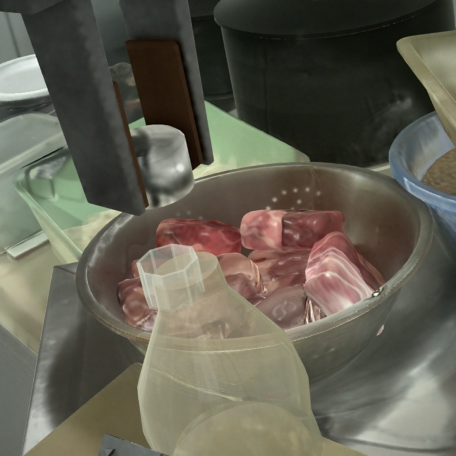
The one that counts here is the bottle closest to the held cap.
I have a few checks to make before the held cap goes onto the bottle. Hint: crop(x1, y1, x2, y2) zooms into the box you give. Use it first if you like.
crop(20, 30, 260, 270)
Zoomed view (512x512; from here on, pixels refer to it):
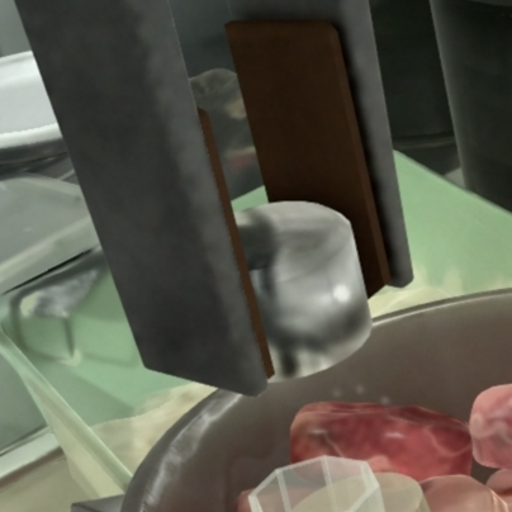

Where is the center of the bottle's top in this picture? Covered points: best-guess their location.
[312, 490]

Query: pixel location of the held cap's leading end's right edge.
[372, 318]

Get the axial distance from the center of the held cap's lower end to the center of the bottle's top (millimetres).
33

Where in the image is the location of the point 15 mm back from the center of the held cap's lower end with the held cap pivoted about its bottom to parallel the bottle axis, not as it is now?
[269, 261]

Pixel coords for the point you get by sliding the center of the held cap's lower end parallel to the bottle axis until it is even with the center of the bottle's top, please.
[324, 495]

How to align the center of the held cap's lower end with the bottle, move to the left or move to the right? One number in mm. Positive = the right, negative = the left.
-2

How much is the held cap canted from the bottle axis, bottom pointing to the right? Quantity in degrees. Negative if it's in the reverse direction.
1

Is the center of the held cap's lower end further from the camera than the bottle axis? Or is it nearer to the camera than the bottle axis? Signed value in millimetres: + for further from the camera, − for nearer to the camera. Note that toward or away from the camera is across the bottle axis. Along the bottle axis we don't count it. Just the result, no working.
-3

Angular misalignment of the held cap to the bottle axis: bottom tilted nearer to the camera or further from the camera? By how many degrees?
1° further
